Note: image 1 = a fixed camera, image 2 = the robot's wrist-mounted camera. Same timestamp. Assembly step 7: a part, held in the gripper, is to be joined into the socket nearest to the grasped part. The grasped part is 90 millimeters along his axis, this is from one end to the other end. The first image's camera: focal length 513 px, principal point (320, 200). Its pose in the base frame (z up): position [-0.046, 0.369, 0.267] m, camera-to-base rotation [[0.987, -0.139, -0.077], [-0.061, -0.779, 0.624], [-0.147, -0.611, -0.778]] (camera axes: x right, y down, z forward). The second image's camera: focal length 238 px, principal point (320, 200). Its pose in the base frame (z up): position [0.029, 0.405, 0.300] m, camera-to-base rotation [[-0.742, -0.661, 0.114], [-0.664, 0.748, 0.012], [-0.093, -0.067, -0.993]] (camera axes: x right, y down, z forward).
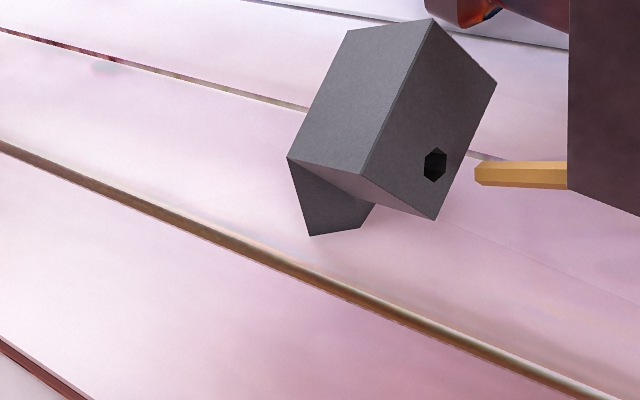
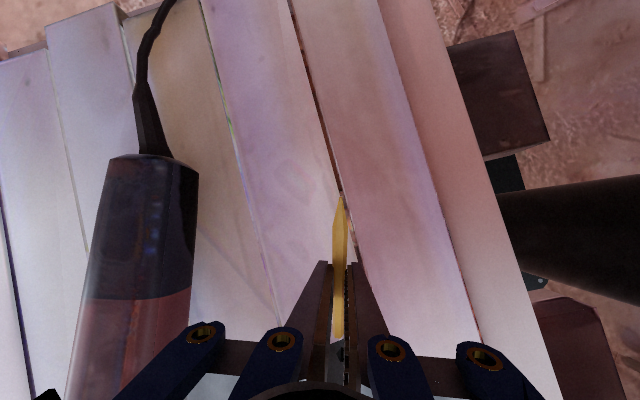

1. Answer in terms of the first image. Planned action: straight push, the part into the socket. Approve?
No. Tilt the part's back end 6.5° toward the bottom of the picture and 5.6° away from the viewer, pivoting on its leading end. Shift the part 6 mm toward the viewer. Then push it straight in.
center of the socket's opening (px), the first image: (435, 165)
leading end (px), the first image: (482, 173)
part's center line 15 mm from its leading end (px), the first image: (529, 174)
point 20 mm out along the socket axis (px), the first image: (494, 175)
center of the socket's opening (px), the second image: (344, 354)
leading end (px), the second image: (338, 333)
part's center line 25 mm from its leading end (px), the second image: (338, 306)
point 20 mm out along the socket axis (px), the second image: (346, 329)
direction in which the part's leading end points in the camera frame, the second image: [0.03, 0.86, 0.52]
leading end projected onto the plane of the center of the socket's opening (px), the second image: (337, 347)
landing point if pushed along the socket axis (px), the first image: (449, 167)

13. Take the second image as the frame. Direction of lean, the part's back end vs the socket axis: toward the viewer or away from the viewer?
toward

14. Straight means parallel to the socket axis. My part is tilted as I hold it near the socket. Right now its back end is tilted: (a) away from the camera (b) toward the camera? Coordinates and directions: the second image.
b
